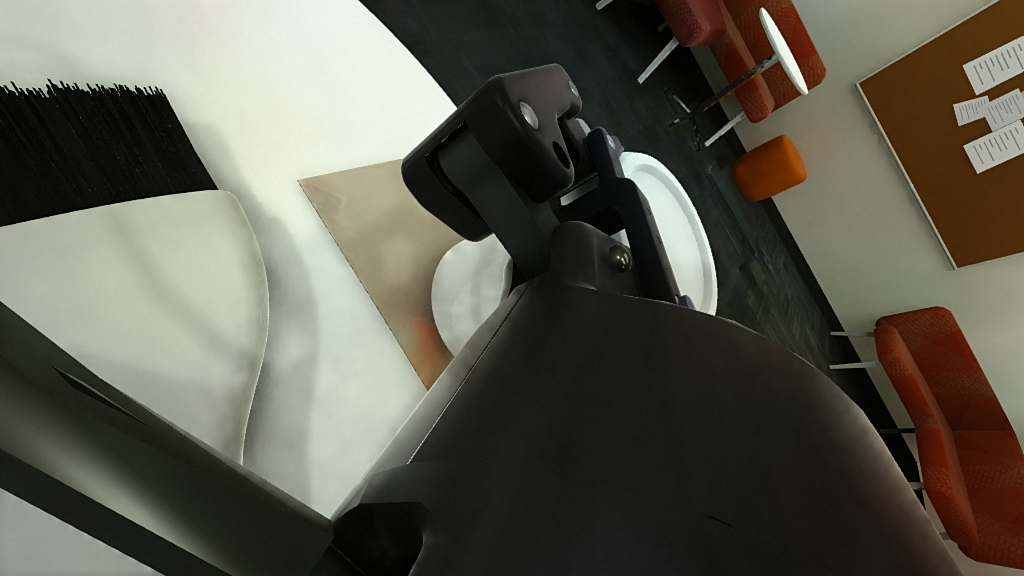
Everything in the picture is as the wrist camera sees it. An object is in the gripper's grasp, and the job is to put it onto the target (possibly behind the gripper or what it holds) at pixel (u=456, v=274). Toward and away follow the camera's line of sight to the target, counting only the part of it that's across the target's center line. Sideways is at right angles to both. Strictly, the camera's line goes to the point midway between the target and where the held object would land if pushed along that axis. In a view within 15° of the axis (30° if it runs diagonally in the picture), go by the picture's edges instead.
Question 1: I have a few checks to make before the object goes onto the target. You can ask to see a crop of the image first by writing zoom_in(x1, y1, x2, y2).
zoom_in(130, 0, 700, 570)
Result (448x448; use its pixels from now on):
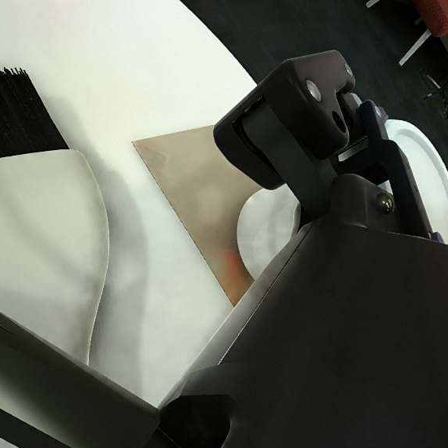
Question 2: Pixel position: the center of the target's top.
(256, 215)
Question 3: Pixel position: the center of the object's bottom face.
(286, 240)
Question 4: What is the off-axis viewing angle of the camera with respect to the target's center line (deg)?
37
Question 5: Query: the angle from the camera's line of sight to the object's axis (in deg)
39
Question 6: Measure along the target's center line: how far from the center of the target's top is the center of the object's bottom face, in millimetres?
7.3 mm
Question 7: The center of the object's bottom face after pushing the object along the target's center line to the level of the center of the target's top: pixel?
(281, 243)
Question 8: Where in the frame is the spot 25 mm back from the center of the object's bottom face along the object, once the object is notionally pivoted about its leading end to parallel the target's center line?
(305, 231)
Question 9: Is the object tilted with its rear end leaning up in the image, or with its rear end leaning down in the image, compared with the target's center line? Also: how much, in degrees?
3° down
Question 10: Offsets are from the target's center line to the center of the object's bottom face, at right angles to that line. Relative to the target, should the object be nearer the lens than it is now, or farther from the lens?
Nearer
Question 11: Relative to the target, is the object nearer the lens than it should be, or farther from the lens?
Farther
